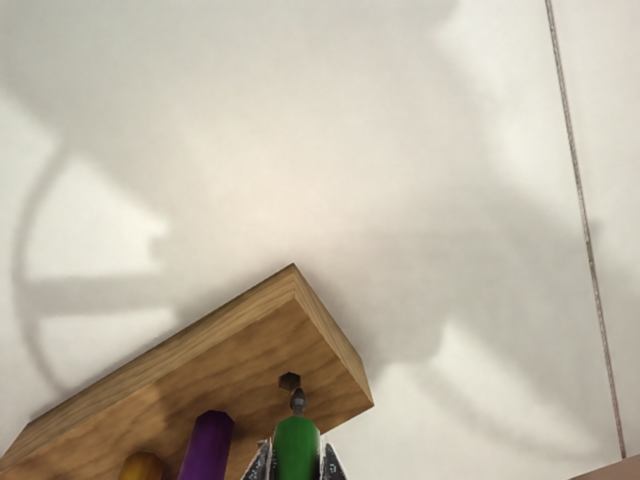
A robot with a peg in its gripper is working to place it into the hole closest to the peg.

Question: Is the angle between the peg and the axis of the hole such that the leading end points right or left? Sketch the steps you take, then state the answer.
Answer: Leading end at (299, 389)
20 mm back along its center line: (295, 446)
If it were straight, that would be at (301, 445)
The difference has a component of 6.4 px left
At about 4.17 px/mm, that's 6.4 / 4.17 = 1.5 mm
Its tail end leans asin(1.5 / 20) = 4° that way, so its leading end points right
Answer: right
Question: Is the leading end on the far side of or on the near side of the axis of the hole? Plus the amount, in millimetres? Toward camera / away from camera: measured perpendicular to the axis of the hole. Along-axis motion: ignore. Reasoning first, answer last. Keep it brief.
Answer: Leading end at (299, 389), hole at (289, 382)
Gap along the axis ≈ 1.2 mm
Pushed straight in, it lands at (299, 386)
Its miss has a component of 5.0 px to the far side
Scale that way ≈ 2.88 px/mm
Offset = 5.0 / 2.88 = 1.7 mm
Answer: 1.7 mm to the far side
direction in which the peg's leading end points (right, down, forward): [0.00, -0.36, 0.93]
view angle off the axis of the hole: 38 degrees
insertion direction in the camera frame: [-0.08, -0.34, 0.94]
